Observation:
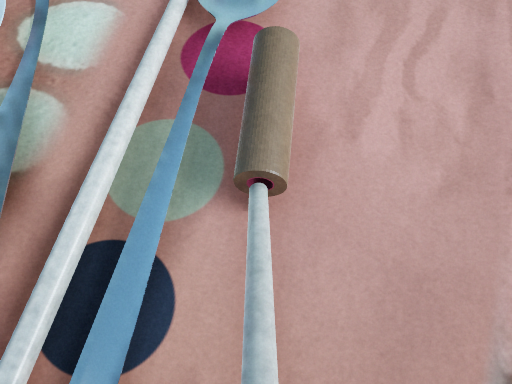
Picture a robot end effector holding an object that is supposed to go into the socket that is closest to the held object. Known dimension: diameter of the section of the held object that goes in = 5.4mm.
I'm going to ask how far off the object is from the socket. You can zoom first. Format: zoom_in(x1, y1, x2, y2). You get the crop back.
zoom_in(180, 140, 340, 300)
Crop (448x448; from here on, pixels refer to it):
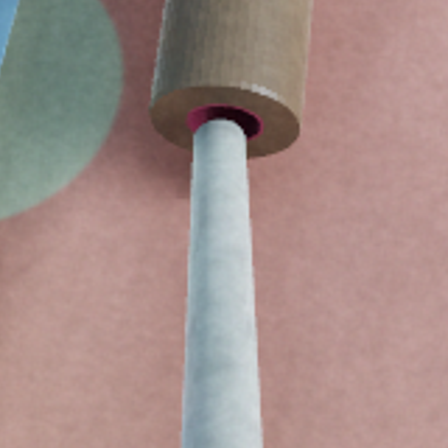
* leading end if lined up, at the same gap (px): [222, 146]
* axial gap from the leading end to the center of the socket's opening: 2.3 mm
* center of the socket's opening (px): [224, 123]
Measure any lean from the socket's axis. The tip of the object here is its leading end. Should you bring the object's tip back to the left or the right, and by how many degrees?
The right, 4°
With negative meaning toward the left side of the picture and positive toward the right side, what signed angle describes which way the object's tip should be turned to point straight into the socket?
+4°
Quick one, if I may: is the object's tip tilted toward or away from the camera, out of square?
Away
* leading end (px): [219, 135]
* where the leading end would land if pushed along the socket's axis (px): [222, 113]
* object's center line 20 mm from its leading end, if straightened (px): [194, 346]
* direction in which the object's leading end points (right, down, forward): [0.00, -0.55, 0.83]
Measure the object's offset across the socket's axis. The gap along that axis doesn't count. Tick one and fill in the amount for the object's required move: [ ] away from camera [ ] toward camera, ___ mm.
Away from camera, 2.0 mm
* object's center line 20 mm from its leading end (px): [220, 276]
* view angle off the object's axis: 33°
